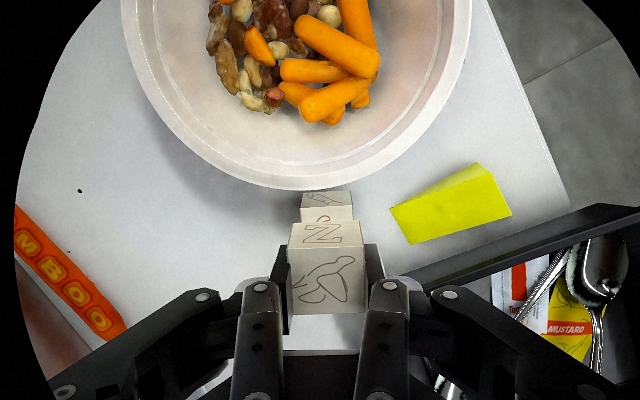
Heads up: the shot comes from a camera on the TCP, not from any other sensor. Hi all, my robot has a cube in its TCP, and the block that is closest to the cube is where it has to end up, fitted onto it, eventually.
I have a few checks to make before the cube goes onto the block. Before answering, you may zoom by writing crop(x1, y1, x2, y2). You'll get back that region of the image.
crop(250, 120, 420, 290)
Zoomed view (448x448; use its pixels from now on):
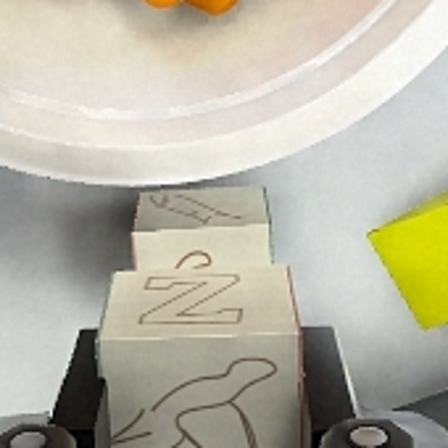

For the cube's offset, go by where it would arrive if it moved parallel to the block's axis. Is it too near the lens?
Yes

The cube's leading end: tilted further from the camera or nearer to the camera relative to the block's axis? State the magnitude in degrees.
0.5 deg further

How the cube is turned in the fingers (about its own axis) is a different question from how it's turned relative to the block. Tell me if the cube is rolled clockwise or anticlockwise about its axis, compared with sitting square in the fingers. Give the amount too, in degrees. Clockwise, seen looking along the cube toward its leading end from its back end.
1.4 deg anticlockwise

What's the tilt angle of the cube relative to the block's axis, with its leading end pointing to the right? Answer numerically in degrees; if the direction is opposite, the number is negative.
0.1

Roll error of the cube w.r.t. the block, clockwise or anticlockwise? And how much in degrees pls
0.7 deg clockwise

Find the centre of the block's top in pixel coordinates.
(204, 291)

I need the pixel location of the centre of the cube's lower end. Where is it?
(204, 345)

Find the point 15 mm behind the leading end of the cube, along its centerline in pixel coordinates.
(203, 383)

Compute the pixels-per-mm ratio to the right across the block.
4.6

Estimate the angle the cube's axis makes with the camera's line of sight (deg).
24.3

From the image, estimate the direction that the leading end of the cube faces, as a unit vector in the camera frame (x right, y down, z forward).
[0.02, -0.30, 0.95]

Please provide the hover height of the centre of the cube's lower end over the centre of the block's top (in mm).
48.5

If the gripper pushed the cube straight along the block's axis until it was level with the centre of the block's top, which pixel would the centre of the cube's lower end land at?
(205, 251)

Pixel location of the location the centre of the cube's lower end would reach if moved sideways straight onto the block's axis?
(203, 393)
